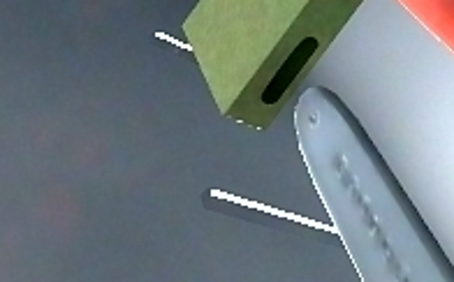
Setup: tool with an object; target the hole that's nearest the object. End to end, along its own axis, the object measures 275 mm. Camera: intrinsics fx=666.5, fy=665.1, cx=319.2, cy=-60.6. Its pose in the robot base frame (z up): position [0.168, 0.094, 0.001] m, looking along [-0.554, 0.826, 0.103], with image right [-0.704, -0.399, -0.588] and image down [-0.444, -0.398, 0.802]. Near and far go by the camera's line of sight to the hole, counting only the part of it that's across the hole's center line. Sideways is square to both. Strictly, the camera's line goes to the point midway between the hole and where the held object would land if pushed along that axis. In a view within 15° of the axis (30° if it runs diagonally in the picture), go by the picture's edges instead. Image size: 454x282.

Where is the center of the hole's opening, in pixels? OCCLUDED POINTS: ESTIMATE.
(289,70)
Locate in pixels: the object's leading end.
(304,96)
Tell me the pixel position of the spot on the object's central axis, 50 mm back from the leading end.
(377,226)
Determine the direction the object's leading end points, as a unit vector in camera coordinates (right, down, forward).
[-0.34, -0.37, 0.86]
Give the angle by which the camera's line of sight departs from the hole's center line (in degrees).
41°
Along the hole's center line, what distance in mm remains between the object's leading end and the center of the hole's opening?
8 mm
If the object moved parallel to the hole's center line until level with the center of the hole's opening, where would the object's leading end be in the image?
(293,80)
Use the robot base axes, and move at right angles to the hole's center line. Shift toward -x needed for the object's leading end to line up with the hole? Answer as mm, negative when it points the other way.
-3
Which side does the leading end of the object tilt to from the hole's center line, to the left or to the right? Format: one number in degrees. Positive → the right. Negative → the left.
2
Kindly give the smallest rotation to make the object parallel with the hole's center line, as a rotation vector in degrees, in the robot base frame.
[1, 0, -4]
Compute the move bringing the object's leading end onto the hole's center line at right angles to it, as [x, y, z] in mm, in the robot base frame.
[3.5, 0.0, -2.1]
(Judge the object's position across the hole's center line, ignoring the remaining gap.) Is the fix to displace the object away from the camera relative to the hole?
No
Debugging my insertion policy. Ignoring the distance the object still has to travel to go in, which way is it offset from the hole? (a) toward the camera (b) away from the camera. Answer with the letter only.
b
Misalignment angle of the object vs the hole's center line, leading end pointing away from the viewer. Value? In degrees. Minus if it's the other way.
3
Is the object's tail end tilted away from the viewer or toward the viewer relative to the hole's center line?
Toward
